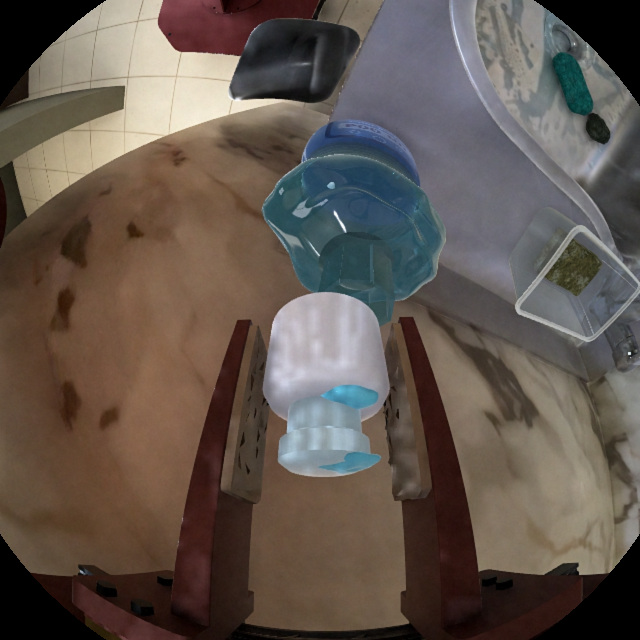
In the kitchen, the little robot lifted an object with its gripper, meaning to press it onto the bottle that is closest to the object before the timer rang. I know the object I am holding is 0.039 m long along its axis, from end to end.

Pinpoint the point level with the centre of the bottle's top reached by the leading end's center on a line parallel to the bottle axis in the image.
(330, 304)

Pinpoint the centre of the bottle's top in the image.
(355, 308)

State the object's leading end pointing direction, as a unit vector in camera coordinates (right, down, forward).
[0.00, -0.70, 0.72]

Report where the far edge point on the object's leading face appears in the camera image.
(324, 366)

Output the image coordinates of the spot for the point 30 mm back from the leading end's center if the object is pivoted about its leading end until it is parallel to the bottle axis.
(309, 436)

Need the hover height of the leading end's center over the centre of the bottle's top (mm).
12.0 mm

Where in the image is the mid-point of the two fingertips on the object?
(325, 350)

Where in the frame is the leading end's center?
(325, 334)

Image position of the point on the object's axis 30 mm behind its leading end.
(326, 433)

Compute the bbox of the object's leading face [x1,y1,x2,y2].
[272, 292, 378, 366]

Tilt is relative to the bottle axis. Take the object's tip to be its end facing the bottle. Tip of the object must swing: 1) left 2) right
2

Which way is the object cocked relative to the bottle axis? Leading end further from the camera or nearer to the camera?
further

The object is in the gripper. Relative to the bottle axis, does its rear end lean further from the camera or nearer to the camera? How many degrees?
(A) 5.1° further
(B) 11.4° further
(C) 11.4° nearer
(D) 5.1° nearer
D

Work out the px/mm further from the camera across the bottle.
2.2

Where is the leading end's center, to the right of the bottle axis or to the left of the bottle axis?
left

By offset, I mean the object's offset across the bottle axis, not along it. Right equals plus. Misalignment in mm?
-8.2 mm

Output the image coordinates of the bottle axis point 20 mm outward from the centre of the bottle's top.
(351, 361)

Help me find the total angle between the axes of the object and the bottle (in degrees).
9.0°
